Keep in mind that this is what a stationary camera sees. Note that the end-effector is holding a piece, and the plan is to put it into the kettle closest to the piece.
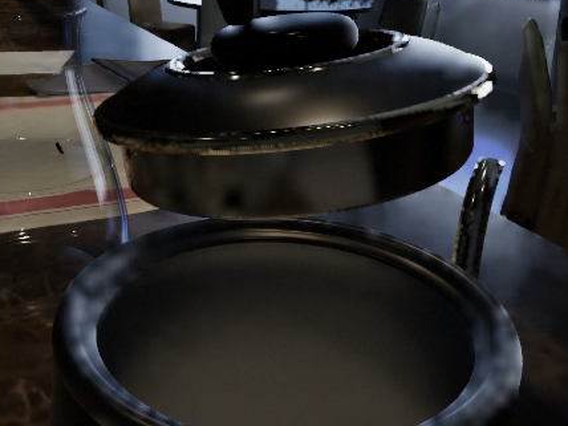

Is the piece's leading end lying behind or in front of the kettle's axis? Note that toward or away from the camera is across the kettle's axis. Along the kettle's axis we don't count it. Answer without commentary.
Behind
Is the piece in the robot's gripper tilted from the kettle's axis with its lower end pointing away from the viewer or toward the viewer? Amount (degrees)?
Toward, 0.5°
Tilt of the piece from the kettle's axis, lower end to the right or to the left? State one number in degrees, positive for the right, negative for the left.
+9.0
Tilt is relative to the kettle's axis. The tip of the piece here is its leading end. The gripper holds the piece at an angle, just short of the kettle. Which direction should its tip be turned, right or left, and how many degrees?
Left, 9.0 degrees
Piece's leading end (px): (296, 155)
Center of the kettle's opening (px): (284, 299)
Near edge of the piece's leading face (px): (294, 219)
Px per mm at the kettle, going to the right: 4.9
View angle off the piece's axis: 73.2°
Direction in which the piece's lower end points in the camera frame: [0.13, 0.97, 0.22]
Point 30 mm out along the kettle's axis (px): (291, 159)
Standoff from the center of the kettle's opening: 28.0 mm
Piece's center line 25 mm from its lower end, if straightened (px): (303, 35)
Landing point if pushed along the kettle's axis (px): (290, 278)
